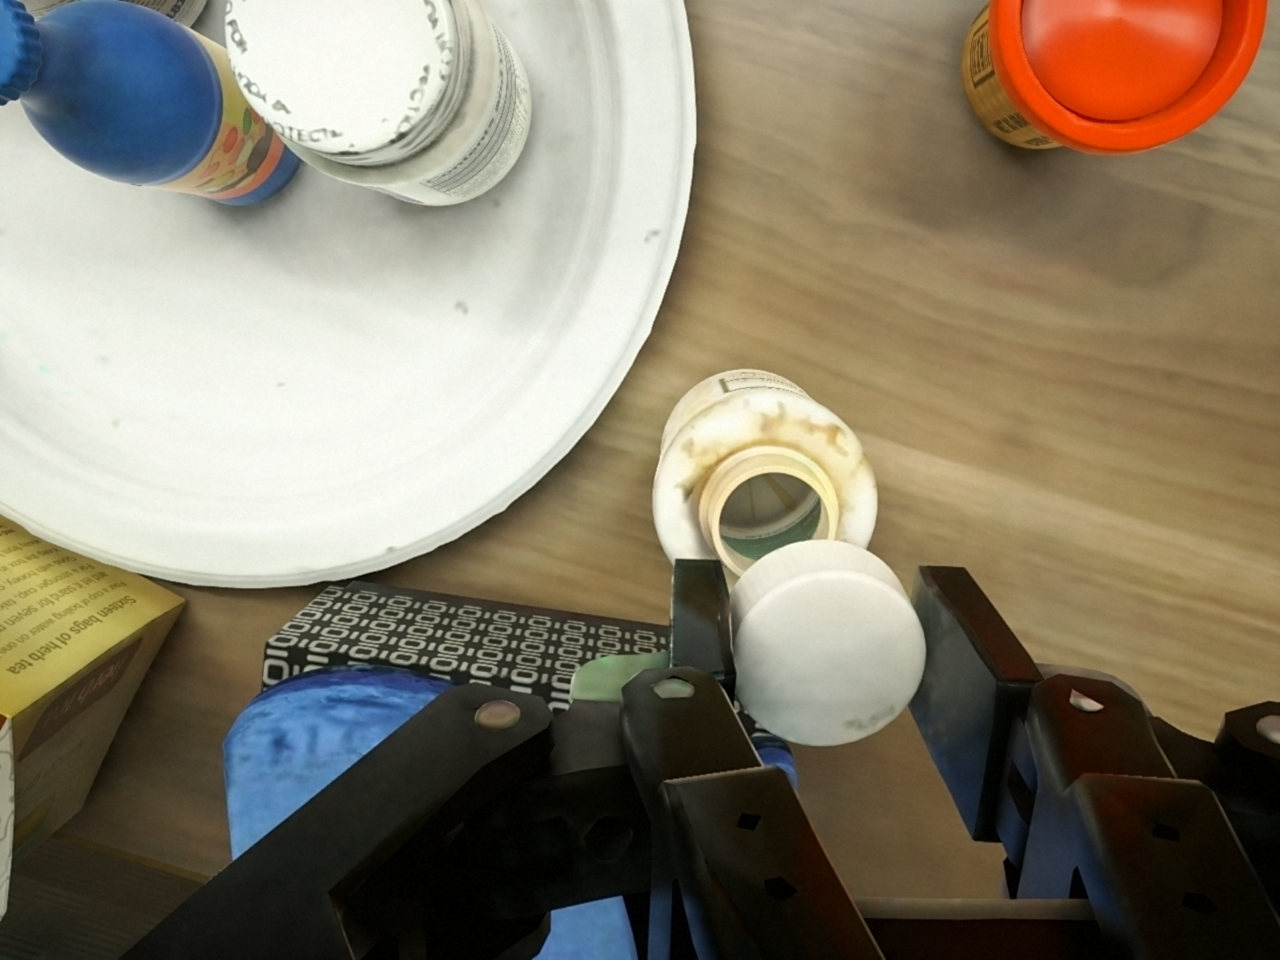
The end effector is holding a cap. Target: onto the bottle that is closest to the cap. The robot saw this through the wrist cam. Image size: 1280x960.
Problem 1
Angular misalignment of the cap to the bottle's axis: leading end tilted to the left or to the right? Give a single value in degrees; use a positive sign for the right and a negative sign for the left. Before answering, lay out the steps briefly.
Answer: Leading end at [814, 626]
10 mm back along its center line: [826, 659]
If it were straight, that would be at [823, 648]
The difference has a component of 4.0 px to the right
At about 7.39 px/mm, that's 4.0 / 7.39 = 0.5 mm
Its back end leans asin(0.5 / 10) = 3° that way, so its leading end points to the left
Answer: -3

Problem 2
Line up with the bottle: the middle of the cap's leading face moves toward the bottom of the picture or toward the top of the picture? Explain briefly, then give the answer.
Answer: Leading end at [814, 626], bottle at [773, 526]
Gap along the axis ≈ 33.1 mm
Pushed straight on, it lands at [793, 570]
Its miss has a component of 43.3 px toward the bottom of the picture
Scale that way ≈ 5.68 px/mm
Offset = 43.3 / 5.68 = 7.6 mm
Answer: Up

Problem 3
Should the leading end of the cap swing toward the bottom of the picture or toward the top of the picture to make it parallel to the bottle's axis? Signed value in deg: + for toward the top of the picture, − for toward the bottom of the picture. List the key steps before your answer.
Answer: Leading end at [814, 626]
10 mm back along its center line: [826, 659]
If it were straight, that would be at [823, 648]
The difference has a component of 11.2 px toward the bottom of the picture
At about 7.07 px/mm, that's 11.2 / 7.07 = 1.6 mm
Its back end leans asin(1.6 / 10) = 9° that way, so its leading end points toward the top of the picture
Answer: -9
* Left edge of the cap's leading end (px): [719, 628]
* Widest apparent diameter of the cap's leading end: 191 px
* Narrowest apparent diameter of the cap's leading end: 169 px
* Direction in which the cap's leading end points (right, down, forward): [-0.02, -0.32, 0.95]
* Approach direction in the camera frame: [0.03, -0.17, 0.98]
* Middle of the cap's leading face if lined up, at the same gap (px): [791, 575]
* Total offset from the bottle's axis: 8.4 mm
